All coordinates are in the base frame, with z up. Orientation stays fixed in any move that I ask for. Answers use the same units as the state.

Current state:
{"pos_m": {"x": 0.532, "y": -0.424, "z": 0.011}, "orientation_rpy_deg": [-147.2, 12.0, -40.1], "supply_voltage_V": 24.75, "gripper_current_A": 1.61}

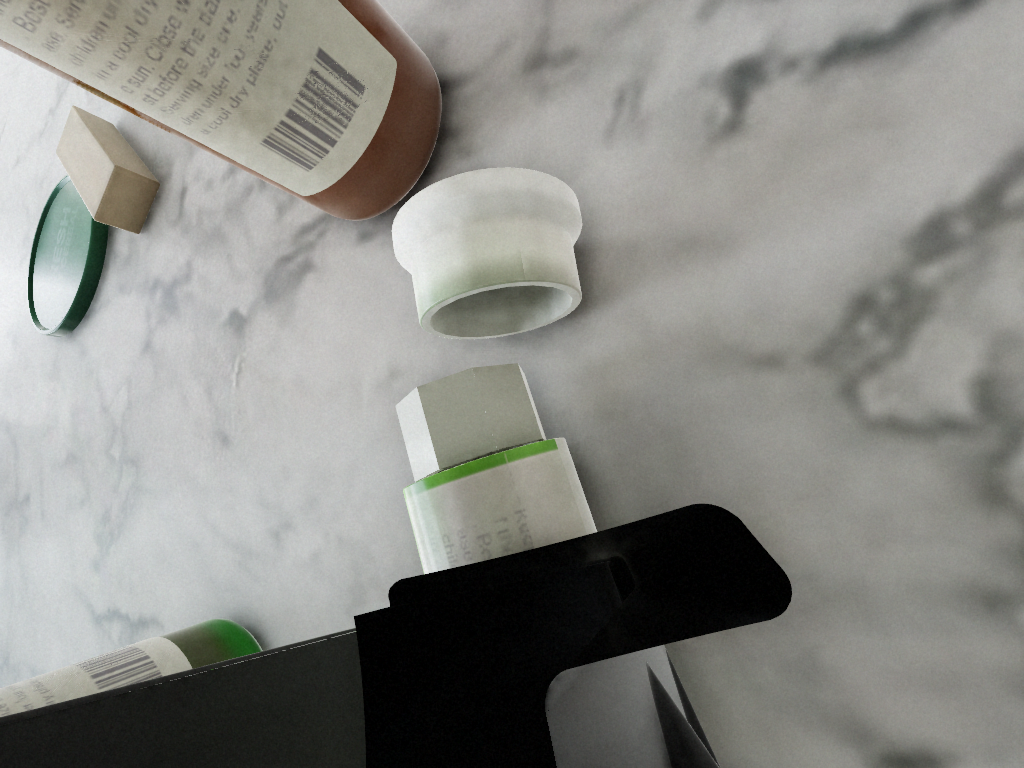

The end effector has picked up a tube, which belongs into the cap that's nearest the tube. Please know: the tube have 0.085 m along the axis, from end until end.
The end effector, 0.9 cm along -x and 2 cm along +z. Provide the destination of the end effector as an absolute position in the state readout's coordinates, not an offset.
{"x": 0.523, "y": -0.424, "z": 0.031}
